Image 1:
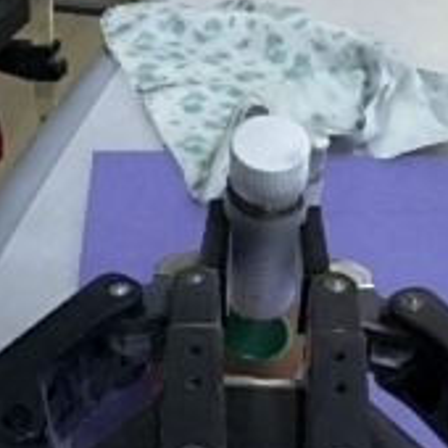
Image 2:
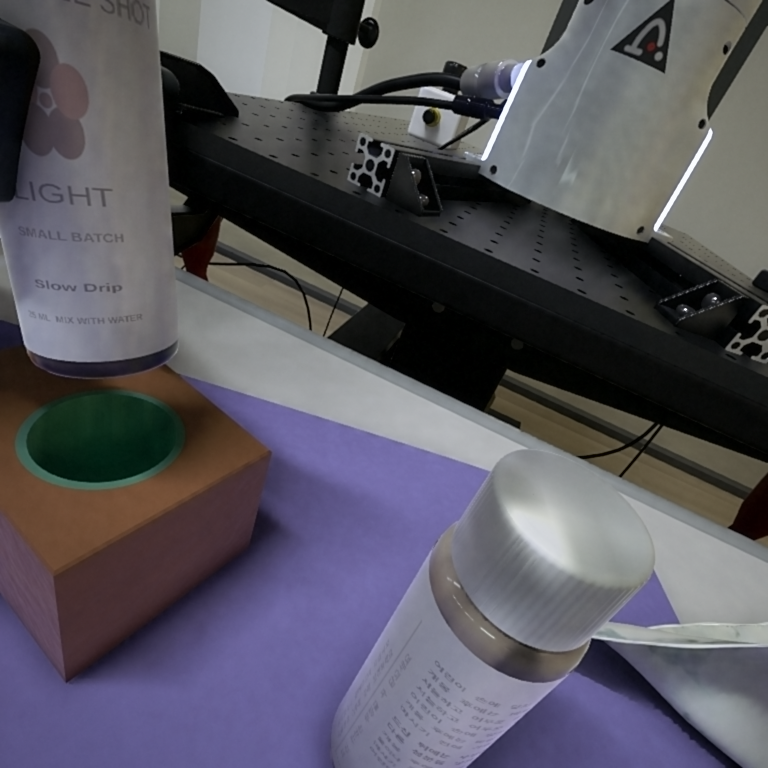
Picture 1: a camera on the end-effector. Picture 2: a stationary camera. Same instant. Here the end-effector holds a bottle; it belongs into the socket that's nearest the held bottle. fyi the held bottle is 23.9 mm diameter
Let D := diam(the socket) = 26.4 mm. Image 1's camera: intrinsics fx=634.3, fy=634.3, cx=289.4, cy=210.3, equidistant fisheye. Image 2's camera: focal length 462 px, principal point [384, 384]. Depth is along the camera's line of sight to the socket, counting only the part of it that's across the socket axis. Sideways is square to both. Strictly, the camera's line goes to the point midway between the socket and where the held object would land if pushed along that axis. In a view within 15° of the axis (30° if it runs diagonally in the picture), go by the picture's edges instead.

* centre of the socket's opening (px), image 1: [254, 331]
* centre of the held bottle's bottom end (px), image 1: [260, 295]
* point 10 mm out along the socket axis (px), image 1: [257, 314]
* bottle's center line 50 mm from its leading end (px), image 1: [265, 207]
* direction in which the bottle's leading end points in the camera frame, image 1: [-0.07, 0.62, 0.78]
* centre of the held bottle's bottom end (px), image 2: [109, 354]
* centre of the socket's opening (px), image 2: [107, 433]
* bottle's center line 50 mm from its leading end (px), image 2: [62, 18]
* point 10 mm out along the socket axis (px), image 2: [106, 396]
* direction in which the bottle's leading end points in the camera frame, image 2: [-0.12, 0.90, 0.43]
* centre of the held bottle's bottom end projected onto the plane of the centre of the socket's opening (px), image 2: [110, 434]
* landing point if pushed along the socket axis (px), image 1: [253, 330]

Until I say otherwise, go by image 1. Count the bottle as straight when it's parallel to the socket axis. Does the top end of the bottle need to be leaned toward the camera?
No

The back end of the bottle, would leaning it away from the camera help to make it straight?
Yes

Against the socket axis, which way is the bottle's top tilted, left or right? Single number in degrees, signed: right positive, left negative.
-3

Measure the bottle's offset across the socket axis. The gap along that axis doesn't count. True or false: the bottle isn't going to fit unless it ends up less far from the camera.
True

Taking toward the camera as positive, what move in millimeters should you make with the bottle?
0.6 mm
